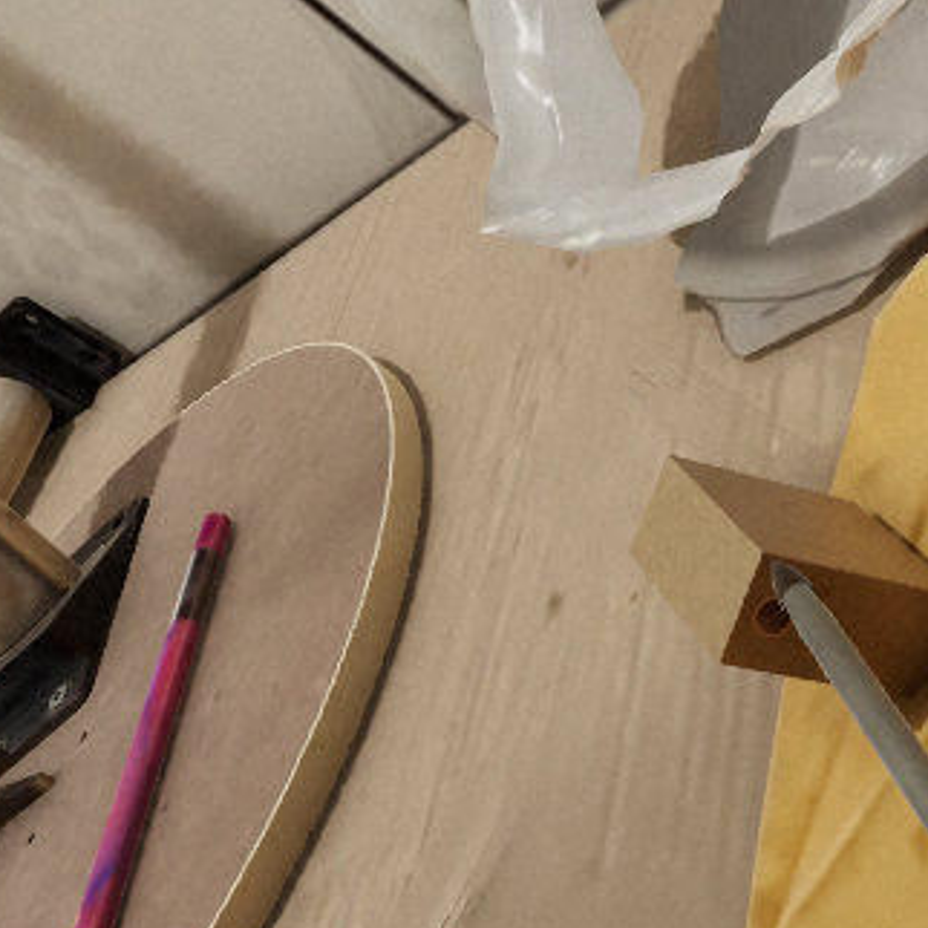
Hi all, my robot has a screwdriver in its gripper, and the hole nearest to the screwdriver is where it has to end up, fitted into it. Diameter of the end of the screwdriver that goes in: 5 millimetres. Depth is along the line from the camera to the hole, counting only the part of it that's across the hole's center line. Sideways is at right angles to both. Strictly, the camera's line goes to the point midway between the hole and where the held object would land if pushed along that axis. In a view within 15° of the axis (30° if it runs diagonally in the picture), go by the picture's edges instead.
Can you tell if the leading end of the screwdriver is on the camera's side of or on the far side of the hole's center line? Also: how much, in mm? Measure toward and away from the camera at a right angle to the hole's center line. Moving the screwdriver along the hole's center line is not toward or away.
7.8 mm to the camera's side
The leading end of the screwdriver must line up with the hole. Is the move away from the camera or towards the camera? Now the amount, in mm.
7.8 mm away
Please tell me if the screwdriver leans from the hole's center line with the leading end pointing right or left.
right
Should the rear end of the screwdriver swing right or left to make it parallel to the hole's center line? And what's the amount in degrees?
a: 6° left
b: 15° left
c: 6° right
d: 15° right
c
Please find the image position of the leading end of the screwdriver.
(775, 564)
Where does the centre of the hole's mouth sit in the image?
(774, 616)
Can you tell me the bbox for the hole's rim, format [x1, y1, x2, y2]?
[756, 597, 792, 635]
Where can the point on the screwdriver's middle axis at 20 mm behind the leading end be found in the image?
(824, 637)
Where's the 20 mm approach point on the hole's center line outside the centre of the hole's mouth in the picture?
(833, 681)
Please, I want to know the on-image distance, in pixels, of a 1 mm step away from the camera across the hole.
5.7
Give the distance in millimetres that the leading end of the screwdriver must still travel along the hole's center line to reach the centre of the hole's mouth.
2.2 mm
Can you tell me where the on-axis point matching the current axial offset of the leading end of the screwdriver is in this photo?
(780, 623)
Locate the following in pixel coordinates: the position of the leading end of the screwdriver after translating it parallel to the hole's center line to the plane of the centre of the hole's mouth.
(769, 558)
